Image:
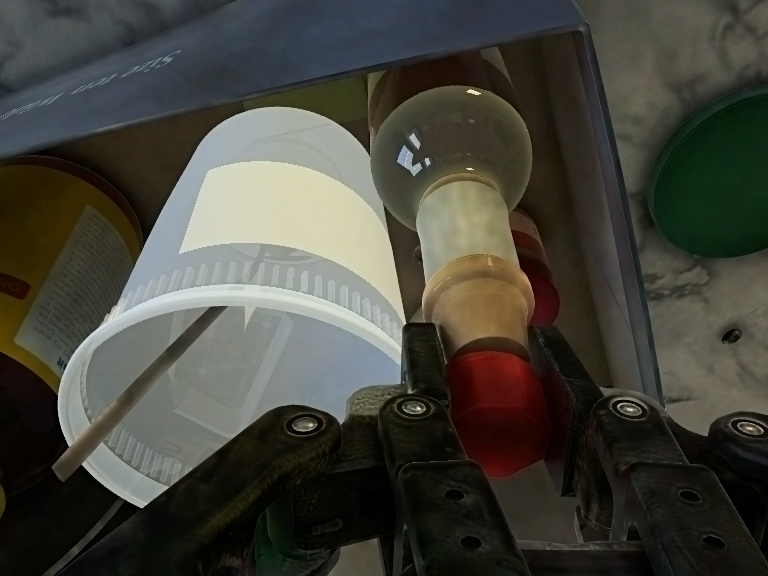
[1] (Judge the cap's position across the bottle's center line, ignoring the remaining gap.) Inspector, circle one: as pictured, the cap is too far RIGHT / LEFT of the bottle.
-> Left

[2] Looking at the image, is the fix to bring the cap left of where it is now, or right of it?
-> The fix is to bring it right.

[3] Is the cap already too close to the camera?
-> No

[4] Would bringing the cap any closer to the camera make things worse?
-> No
